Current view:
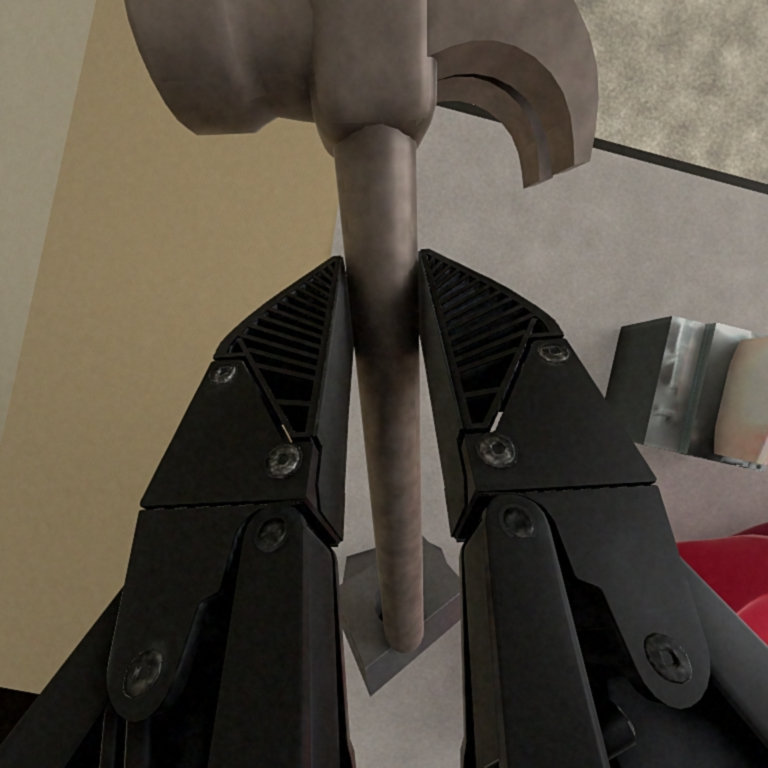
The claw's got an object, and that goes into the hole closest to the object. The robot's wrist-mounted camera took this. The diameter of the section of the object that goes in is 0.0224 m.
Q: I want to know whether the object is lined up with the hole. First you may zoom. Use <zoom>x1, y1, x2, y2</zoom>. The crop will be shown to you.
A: <zoom>300, 558, 510, 768</zoom>
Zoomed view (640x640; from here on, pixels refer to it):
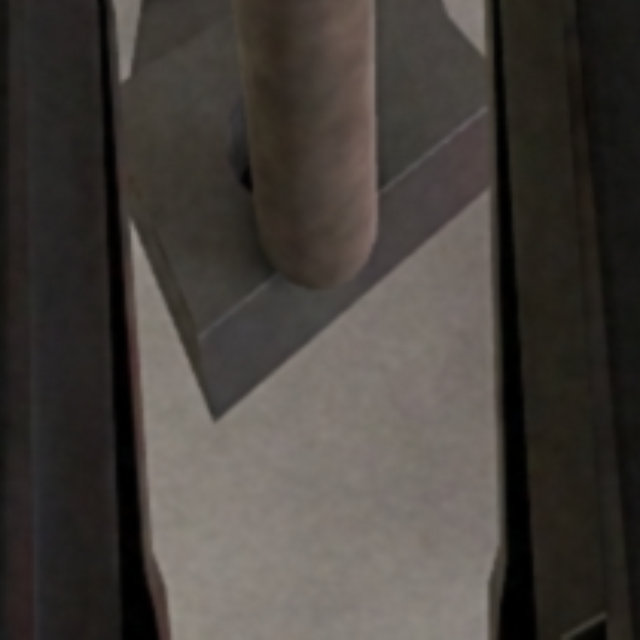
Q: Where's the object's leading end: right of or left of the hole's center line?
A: right
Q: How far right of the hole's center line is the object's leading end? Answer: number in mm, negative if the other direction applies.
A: +4.3
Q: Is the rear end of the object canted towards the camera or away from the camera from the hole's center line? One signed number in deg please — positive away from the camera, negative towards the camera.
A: -1.2
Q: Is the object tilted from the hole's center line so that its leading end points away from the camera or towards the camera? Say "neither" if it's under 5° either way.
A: neither
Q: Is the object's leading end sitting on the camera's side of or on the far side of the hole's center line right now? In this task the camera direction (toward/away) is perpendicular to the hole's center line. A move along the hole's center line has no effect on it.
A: camera's side
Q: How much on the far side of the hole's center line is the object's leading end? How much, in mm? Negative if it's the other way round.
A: -15.0
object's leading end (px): (316, 215)
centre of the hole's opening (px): (285, 134)
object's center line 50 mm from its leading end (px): (305, 35)
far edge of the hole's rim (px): (279, 72)
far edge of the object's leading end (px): (308, 149)
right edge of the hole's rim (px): (346, 126)
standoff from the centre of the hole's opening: 0.7 mm
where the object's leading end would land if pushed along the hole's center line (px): (316, 217)
